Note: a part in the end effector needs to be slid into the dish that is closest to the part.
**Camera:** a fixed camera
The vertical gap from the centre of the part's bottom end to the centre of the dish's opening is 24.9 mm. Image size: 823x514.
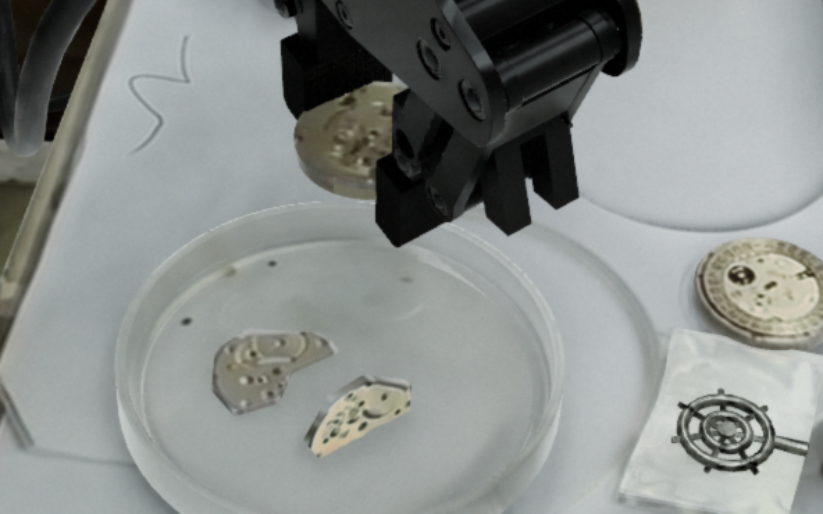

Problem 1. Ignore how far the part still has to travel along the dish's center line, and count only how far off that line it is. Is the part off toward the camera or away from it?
away

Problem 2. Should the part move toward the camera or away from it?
toward

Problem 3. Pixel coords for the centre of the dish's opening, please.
(341, 350)

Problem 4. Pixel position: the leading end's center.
(372, 144)

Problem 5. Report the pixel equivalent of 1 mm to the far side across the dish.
4.3

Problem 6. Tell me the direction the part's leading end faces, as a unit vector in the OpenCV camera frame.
[0.01, 0.69, 0.72]

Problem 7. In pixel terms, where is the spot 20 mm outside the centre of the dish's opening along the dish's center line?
(343, 266)

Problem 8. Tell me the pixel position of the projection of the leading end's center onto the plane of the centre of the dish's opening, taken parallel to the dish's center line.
(368, 249)

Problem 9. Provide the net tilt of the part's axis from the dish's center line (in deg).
4.3
